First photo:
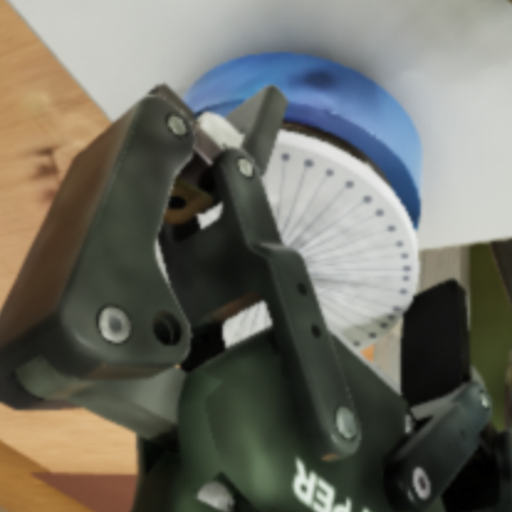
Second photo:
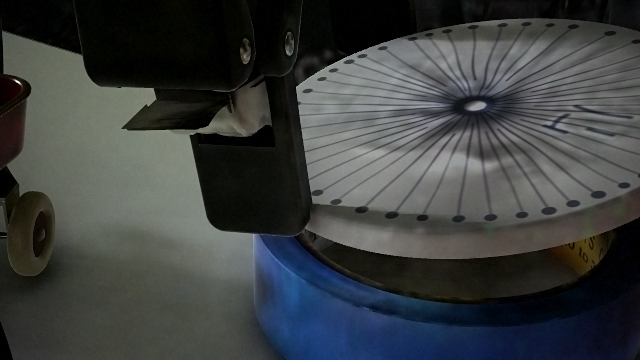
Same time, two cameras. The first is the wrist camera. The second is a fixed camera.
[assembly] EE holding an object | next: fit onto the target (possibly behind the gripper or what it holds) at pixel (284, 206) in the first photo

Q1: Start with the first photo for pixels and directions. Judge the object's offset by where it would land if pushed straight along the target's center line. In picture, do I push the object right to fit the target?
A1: Yes

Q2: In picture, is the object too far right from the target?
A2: No

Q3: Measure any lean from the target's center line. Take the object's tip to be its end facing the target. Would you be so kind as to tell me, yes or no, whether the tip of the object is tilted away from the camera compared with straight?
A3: Yes

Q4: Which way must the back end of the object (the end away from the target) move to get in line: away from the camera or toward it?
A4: Away from the camera

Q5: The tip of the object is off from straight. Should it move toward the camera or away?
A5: toward

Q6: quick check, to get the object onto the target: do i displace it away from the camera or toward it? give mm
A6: toward the camera, 5.2 mm

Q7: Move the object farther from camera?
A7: No

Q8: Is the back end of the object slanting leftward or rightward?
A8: It slants rightward.
